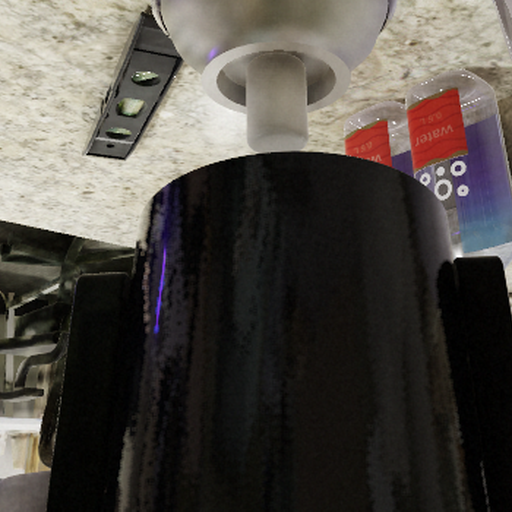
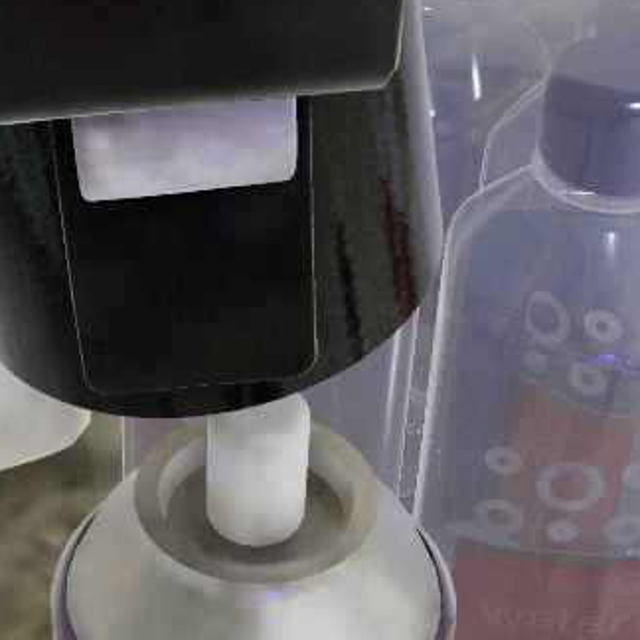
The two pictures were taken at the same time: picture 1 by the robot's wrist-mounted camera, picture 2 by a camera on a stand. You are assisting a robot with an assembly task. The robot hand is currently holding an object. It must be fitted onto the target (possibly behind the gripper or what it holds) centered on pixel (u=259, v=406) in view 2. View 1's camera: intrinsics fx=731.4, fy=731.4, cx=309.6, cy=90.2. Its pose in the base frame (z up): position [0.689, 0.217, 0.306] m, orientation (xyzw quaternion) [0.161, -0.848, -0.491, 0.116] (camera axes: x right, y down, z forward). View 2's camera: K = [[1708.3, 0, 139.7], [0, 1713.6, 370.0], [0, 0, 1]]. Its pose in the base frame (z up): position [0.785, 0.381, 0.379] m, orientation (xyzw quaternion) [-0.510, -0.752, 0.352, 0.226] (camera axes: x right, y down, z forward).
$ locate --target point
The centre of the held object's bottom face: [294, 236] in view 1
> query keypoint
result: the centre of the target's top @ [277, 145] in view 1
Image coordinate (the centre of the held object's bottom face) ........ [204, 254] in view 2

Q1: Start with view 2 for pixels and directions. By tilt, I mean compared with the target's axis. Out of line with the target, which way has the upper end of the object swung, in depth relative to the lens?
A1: Toward the lens
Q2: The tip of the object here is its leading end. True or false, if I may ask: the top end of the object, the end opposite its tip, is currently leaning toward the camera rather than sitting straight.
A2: True
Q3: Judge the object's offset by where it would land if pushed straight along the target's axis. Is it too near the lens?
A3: No
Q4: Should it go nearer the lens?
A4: Yes
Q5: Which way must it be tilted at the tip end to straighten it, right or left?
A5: left
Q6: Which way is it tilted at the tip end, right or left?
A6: right
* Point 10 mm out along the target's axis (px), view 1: [278, 194]
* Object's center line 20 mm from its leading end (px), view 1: [295, 354]
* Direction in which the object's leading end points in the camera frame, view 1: [-0.02, -0.78, 0.63]
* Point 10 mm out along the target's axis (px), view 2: [261, 340]
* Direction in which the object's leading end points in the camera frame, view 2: [0.19, 0.74, 0.65]
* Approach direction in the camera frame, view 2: [0.02, 0.76, 0.65]
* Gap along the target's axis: 20 mm
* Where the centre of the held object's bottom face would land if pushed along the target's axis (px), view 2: [203, 392]
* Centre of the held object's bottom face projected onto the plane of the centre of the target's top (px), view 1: [290, 130]
